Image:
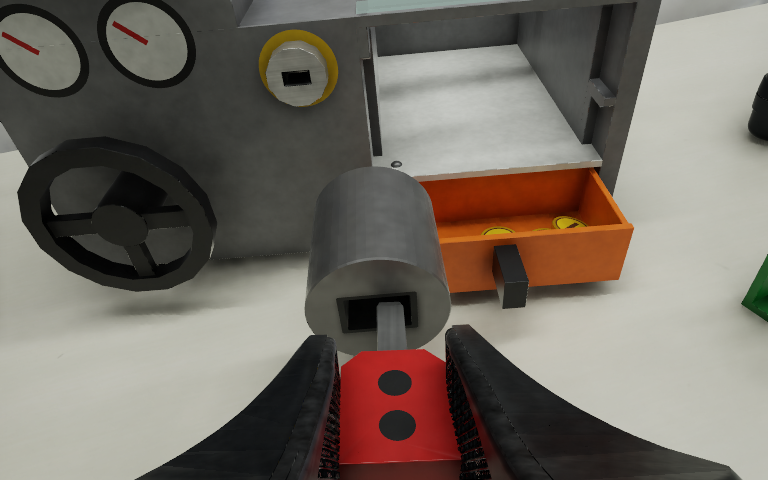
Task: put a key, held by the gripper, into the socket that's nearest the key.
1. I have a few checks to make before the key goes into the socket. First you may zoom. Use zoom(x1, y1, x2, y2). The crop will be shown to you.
zoom(190, 110, 560, 480)
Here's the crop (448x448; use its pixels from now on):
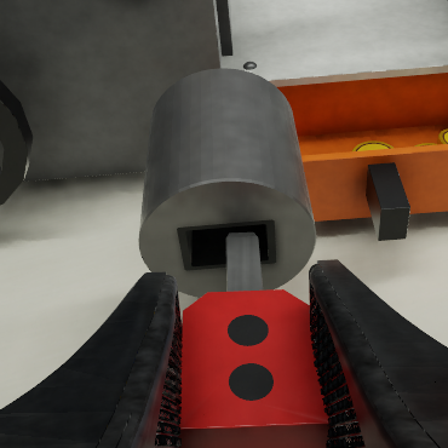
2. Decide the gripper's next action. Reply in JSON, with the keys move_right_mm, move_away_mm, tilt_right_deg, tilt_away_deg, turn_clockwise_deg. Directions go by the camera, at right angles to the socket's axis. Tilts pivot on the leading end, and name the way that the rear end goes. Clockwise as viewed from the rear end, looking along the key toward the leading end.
{"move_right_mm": -3.6, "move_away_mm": 5.8, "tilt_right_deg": 1, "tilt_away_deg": 8, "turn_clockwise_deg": -3}
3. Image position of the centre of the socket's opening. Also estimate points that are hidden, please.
[228, 246]
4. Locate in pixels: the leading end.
[241, 233]
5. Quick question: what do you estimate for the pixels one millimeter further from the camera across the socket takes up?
2.6
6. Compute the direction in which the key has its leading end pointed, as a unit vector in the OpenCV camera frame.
[-0.03, -0.53, 0.85]
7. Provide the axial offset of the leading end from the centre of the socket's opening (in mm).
1.5
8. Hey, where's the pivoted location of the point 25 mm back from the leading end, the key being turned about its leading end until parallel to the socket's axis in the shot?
[247, 317]
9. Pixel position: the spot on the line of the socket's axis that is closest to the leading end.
[228, 250]
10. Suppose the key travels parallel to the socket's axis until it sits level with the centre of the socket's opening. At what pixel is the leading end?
[241, 229]
